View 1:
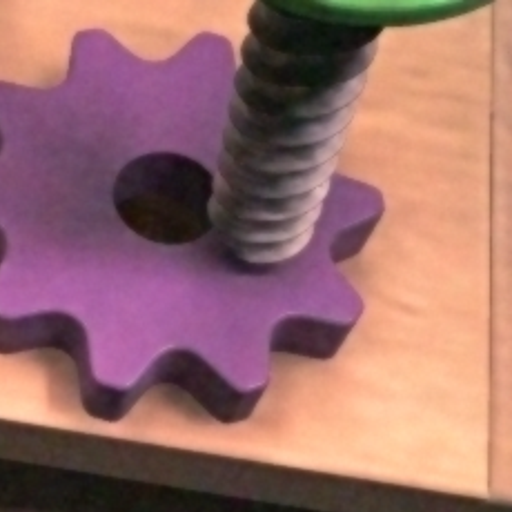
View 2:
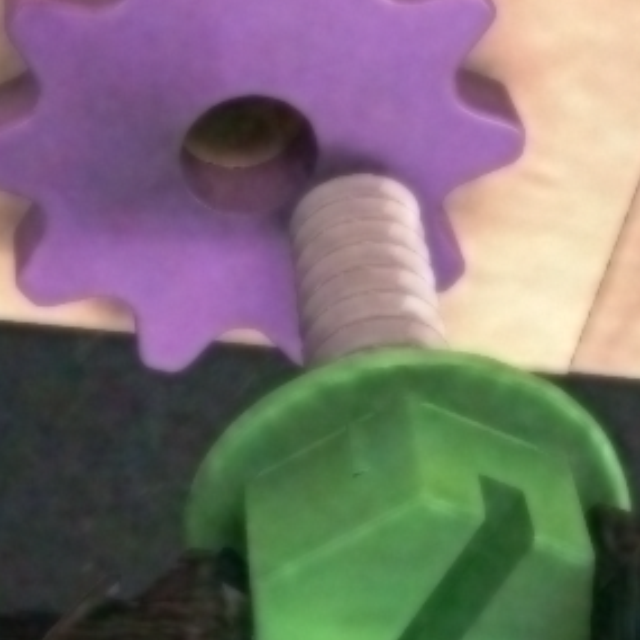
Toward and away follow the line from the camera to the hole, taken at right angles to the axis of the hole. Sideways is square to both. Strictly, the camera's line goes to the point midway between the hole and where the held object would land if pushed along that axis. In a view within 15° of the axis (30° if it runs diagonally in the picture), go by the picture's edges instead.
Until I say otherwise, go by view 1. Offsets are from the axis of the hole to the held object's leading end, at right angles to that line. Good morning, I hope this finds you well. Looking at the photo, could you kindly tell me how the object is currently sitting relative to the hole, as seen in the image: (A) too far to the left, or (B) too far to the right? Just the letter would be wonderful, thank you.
B

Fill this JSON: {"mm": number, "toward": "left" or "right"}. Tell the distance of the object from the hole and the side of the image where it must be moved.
{"mm": 12.1, "toward": "left"}

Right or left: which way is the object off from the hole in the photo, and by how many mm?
Right, 12.1 mm

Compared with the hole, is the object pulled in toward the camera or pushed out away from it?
Pulled in

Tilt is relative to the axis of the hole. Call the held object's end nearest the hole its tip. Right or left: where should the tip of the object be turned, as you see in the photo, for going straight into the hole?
left

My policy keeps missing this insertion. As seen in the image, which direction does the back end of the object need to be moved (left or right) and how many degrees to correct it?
Right, 5 degrees

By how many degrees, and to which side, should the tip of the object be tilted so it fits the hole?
5° to the left
